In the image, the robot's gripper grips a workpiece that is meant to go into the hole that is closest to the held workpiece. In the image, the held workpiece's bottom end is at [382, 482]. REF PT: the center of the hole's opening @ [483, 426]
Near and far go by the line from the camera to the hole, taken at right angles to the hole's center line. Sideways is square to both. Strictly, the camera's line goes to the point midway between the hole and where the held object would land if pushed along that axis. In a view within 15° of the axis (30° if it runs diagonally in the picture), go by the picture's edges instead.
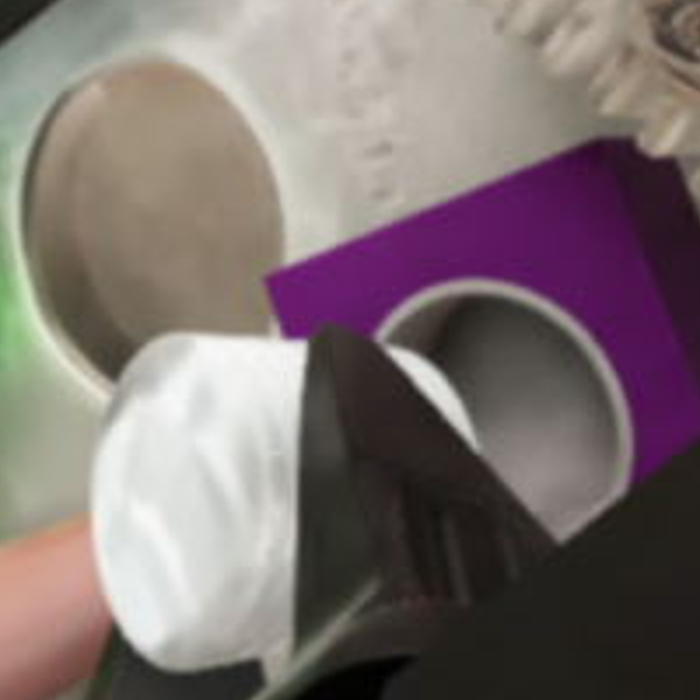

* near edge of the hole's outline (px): [592, 359]
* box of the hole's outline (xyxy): [366, 293, 618, 561]
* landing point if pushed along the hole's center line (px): [419, 459]
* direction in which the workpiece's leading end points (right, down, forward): [0.74, 0.14, 0.66]
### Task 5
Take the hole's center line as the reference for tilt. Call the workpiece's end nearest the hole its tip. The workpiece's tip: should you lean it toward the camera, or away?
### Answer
away
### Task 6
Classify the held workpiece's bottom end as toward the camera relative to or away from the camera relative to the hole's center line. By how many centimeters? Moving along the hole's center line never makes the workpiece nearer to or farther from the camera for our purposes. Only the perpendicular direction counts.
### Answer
away, 1.44 cm
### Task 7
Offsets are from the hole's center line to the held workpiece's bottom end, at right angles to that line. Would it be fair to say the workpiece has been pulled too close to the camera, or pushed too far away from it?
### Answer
pushed
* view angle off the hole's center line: 28°
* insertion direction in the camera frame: [0.52, -0.05, 0.85]
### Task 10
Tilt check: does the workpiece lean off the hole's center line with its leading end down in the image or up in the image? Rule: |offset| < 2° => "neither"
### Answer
down
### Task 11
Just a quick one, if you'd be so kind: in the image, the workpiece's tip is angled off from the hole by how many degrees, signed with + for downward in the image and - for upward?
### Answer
+19°
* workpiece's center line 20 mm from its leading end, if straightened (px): [317, 521]
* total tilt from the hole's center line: 20°
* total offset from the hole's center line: 1.44 cm
